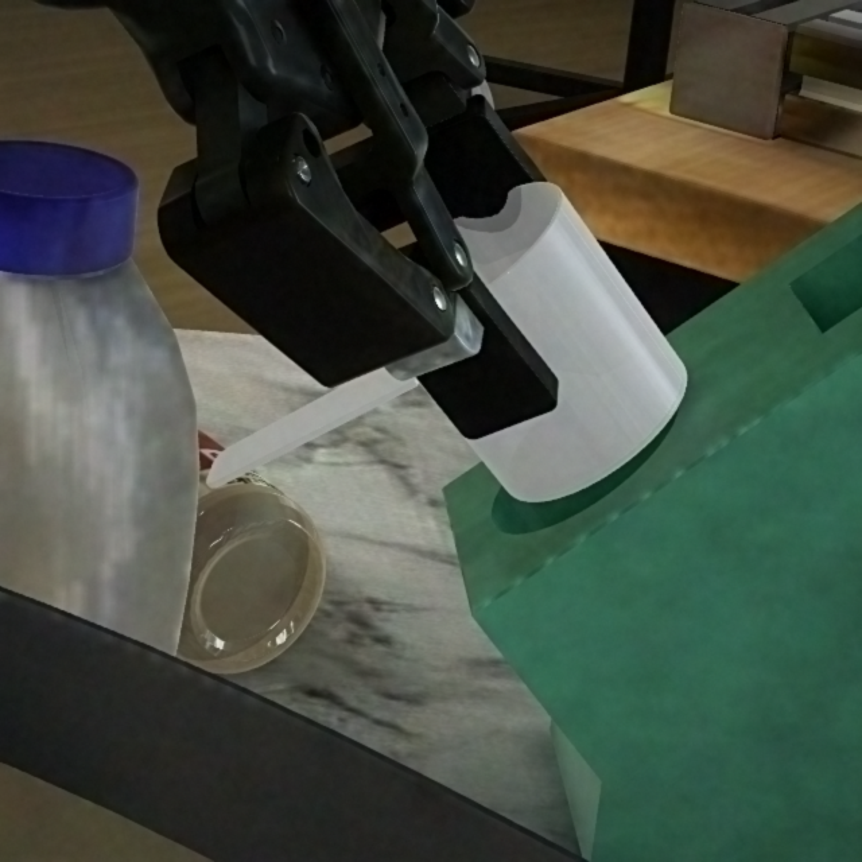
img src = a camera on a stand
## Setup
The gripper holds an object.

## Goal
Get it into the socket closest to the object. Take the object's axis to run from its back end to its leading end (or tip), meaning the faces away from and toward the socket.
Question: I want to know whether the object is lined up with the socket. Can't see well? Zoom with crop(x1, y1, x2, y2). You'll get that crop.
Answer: crop(372, 150, 862, 640)
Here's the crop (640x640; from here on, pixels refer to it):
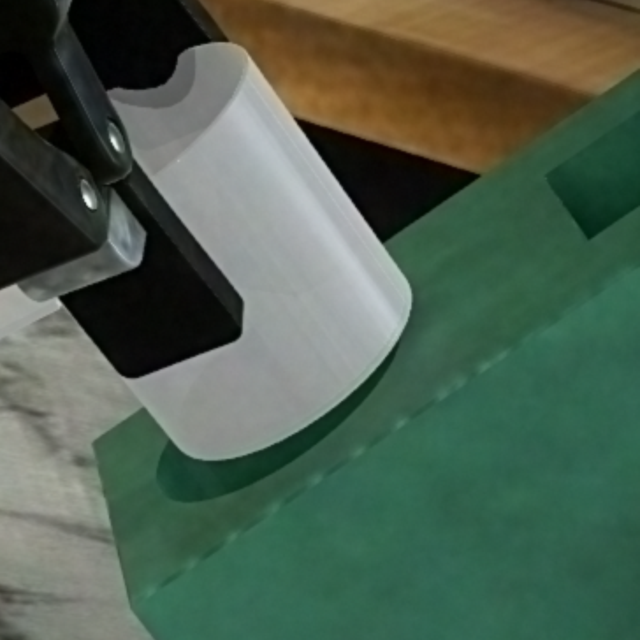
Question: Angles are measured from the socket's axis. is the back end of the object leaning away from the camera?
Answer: no
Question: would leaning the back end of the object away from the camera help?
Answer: yes
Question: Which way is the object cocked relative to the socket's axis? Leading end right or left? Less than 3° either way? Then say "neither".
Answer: neither
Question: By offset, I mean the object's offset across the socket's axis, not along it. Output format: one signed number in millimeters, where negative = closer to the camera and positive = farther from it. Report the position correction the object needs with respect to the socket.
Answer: -2
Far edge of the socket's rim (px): (245, 359)
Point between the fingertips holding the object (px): (199, 237)
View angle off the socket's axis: 68°
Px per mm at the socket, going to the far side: 2.4
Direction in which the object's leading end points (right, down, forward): [0.56, 0.74, 0.37]
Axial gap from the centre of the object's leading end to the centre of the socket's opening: 2 mm
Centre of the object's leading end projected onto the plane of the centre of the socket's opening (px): (302, 377)
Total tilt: 2°
